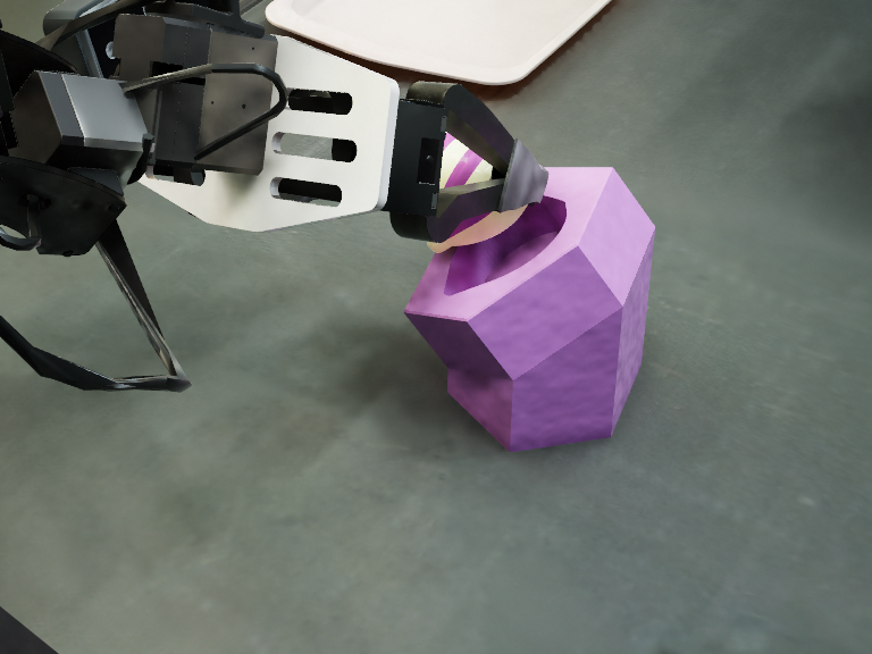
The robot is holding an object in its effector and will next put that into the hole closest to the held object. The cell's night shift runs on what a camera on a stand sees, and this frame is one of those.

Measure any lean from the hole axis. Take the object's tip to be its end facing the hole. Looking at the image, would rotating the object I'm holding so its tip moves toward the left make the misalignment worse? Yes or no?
No
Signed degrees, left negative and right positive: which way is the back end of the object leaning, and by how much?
-8°
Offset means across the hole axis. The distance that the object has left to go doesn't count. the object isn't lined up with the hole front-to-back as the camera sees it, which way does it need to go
forward, toward the camera
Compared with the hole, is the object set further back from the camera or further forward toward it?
Further back
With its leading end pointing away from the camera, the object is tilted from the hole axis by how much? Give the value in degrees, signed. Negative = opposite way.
19
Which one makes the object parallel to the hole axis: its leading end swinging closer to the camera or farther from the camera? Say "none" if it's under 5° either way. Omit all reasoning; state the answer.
Closer
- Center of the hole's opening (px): [506, 239]
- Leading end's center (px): [479, 194]
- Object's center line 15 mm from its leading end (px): [457, 173]
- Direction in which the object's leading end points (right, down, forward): [0.58, 0.49, 0.65]
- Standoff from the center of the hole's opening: 0.0093 m
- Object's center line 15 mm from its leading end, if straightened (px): [457, 165]
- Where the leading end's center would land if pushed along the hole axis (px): [493, 212]
